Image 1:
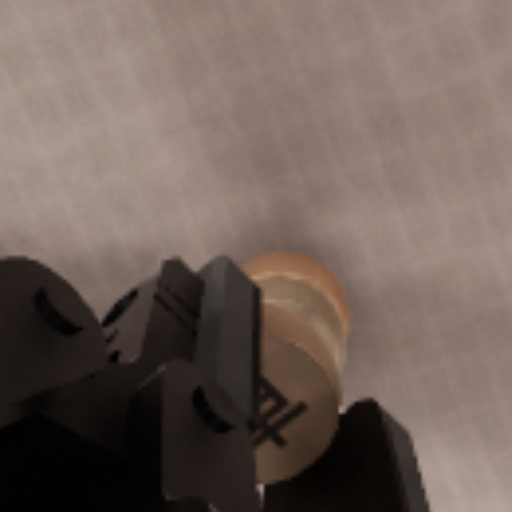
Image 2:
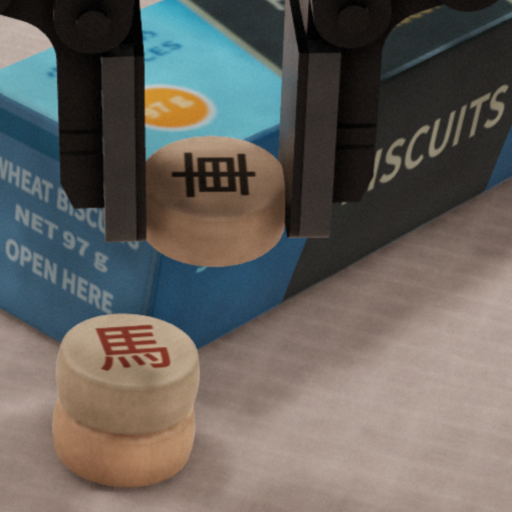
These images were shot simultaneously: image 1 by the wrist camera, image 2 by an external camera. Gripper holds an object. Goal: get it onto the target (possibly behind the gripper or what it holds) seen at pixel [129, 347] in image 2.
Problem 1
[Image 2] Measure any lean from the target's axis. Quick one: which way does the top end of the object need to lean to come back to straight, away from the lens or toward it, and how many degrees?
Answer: Away from the lens, 6°
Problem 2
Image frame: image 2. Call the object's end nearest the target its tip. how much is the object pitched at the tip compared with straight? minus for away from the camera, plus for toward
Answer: -6°
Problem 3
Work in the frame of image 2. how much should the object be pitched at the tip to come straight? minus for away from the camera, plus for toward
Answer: +6°
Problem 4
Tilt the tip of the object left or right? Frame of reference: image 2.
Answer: Left
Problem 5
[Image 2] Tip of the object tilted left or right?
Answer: Right
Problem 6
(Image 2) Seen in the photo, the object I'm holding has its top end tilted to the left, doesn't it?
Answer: Yes
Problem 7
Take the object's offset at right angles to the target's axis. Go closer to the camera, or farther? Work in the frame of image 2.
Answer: Farther.
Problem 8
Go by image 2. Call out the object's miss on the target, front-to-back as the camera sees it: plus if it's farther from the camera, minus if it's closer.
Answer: -8.9 mm
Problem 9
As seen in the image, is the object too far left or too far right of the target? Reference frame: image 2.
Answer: Too far right
